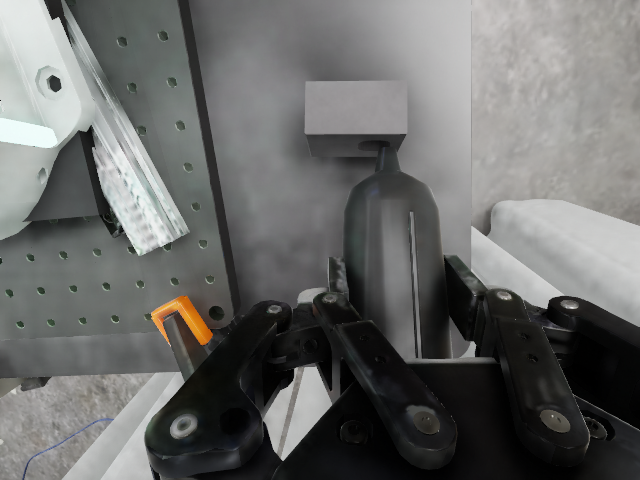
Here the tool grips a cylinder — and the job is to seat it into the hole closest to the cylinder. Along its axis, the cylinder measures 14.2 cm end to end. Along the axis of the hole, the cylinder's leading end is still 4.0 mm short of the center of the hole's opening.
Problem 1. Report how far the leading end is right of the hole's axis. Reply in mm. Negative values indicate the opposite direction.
+7

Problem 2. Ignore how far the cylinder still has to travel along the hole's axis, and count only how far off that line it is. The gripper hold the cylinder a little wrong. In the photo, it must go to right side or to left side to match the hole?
Left side

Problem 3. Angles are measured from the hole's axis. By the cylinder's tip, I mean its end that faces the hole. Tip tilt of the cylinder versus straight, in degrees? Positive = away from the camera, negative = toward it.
+13°

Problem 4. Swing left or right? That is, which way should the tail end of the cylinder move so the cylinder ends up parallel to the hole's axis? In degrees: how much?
2 degrees left

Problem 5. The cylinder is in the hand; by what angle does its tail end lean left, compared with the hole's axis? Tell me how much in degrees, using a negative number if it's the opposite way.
-2
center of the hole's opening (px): [374, 146]
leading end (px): [386, 151]
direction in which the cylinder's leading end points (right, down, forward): [0.03, -0.96, 0.29]
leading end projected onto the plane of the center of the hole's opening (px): [386, 144]
